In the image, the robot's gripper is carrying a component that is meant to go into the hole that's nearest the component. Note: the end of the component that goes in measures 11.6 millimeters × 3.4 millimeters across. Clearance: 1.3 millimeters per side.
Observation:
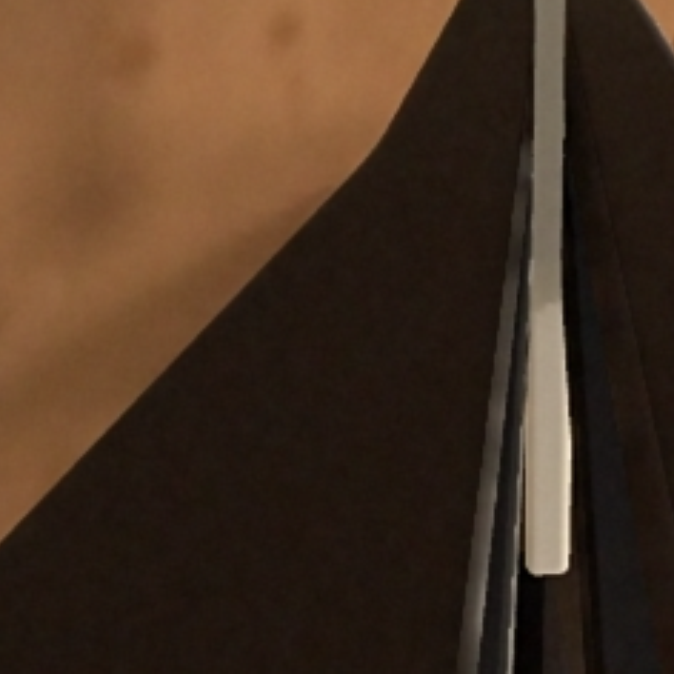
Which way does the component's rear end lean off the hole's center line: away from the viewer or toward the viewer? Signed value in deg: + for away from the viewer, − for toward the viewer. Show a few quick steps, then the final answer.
If it were straight, the component would be seen about 46° from end-on
It's seen about 44° from end-on
Its rear end leans 46 - 44 = 2° toward the viewer, so its leading end points away from the viewer
Answer: -2

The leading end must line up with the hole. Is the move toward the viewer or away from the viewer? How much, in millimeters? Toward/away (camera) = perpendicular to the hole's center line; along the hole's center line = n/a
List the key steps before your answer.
Leading end at [546, 515], hole at [525, 626]
Gap along the axis ≈ 7.6 mm
Pushed straight in, it lands at [544, 595]
Its miss has a component of 31.1 px away from the viewer
Scale that way ≈ 10.82 px/mm
Offset = 31.1 / 10.82 = 2.9 mm
Answer: 2.9 mm toward

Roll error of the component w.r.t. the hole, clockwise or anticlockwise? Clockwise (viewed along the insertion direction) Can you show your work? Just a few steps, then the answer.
Across its leading end, its midline runs from [525, 516] to [566, 515]
Matched to the hole, that would run from [525, 519] to [566, 512]
So it's rolled about 10° clockwise
Answer: clockwise
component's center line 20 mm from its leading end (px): [548, 306]
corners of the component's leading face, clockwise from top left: [525, 458], [564, 457], [568, 579], [525, 580]
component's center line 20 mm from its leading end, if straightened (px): [550, 298]
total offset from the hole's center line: 3.3 mm
